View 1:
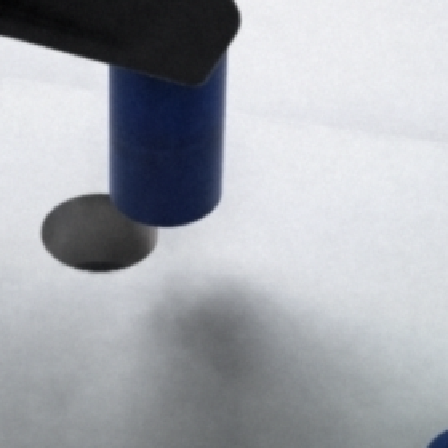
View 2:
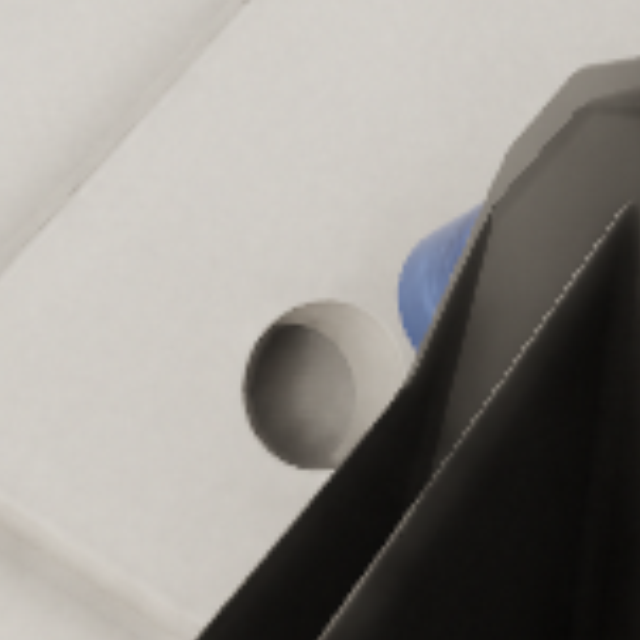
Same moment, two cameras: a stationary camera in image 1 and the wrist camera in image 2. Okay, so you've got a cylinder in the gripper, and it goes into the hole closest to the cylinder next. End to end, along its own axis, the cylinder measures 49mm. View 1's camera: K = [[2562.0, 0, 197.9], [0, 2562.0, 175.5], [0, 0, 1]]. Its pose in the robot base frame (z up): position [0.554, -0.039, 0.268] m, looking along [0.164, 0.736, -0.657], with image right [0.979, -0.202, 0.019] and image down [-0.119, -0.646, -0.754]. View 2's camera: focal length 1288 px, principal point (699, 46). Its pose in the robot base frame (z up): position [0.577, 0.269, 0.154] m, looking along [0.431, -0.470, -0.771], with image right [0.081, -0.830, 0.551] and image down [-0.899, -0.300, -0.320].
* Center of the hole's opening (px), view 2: (326, 383)
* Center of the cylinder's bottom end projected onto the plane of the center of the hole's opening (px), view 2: (416, 324)
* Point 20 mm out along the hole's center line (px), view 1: (99, 124)
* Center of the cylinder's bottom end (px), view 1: (165, 192)
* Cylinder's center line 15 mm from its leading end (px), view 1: (167, 107)
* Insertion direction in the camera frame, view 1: [-0.02, 0.75, 0.66]
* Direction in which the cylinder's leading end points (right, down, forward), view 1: [-0.02, 0.77, 0.64]
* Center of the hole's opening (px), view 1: (100, 231)
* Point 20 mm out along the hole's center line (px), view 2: (399, 356)
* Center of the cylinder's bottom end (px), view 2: (468, 303)
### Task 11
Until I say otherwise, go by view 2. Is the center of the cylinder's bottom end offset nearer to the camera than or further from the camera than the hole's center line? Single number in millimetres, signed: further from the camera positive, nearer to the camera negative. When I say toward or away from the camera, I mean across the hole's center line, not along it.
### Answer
11.3
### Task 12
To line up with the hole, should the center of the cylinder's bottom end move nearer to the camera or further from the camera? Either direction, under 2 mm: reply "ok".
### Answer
Nearer
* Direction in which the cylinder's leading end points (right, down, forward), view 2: [-0.54, 0.33, 0.77]
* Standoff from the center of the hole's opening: 13.6 mm
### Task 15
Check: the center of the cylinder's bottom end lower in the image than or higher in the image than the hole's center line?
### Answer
Higher
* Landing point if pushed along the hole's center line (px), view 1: (164, 264)
